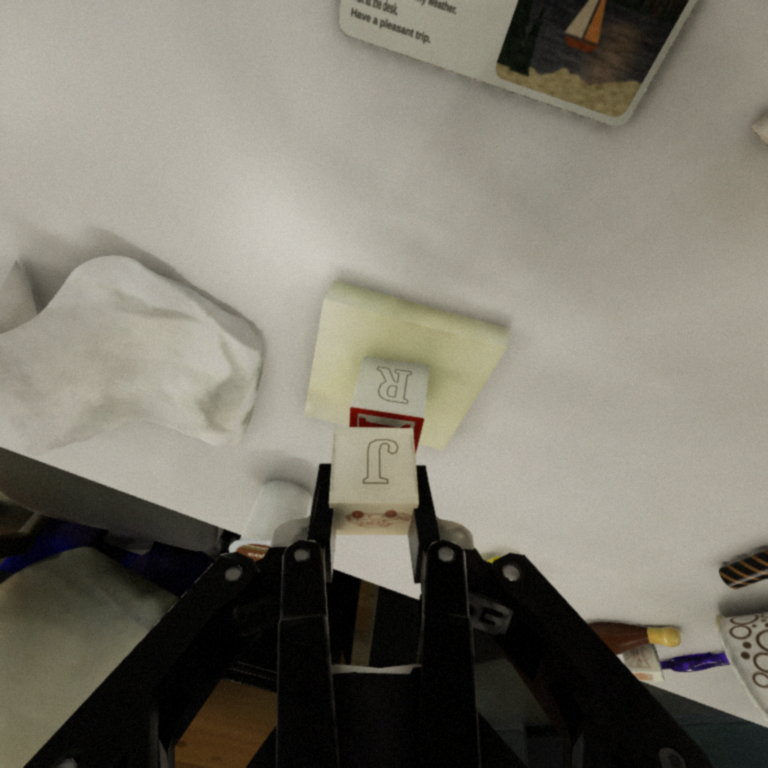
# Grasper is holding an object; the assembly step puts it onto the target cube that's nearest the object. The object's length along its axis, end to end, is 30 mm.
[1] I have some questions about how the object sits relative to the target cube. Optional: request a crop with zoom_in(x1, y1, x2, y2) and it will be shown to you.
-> zoom_in(280, 370, 470, 560)
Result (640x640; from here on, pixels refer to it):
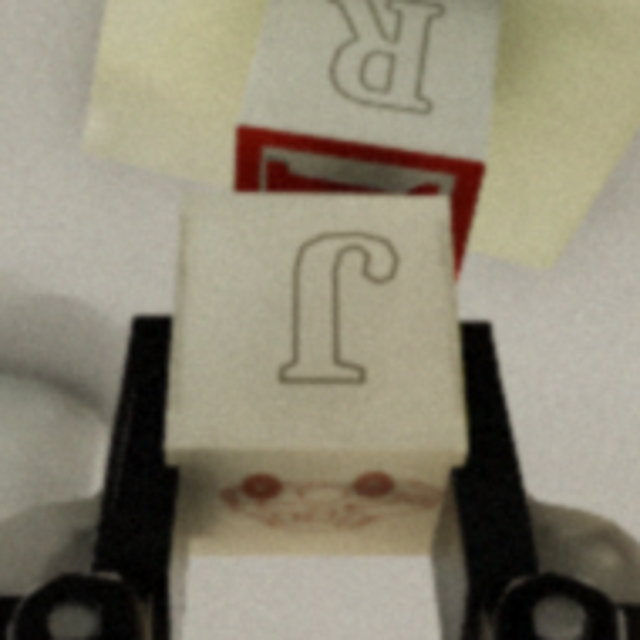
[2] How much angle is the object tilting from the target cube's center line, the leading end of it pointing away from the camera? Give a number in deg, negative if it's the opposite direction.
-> -4
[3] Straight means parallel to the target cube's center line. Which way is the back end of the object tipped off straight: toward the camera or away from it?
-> The back end is tipped away from the camera.
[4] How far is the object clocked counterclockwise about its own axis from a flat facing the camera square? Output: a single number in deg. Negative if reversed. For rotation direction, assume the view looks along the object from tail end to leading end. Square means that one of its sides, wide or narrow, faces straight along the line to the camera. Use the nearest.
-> -2
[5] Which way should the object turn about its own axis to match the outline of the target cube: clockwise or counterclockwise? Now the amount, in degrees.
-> clockwise, 2°
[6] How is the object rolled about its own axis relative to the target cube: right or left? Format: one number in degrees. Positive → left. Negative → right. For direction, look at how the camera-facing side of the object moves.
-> 2
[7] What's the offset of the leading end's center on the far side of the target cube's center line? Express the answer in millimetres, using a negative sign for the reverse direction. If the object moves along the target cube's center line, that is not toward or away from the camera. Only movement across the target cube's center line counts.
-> 1
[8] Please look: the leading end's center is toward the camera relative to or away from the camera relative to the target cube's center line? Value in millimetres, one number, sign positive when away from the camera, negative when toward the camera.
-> 1
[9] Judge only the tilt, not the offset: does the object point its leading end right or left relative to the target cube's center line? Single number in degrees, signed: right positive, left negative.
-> -9
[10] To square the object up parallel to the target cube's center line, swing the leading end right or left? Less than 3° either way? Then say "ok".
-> right
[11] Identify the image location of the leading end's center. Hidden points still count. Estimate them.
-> (312, 258)
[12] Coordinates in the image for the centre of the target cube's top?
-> (350, 220)
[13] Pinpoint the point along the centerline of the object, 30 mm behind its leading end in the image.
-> (312, 501)
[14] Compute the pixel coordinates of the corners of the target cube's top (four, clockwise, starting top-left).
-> (234, 121), (488, 161), (453, 308), (228, 272)
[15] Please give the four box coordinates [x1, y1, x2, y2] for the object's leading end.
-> [181, 188, 448, 320]
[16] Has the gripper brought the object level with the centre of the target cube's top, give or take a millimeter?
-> no
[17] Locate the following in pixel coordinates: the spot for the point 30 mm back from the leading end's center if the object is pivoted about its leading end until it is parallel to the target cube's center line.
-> (268, 488)
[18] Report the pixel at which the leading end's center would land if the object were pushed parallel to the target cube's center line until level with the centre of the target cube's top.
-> (319, 217)
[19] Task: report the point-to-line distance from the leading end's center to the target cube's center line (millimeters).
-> 4 mm
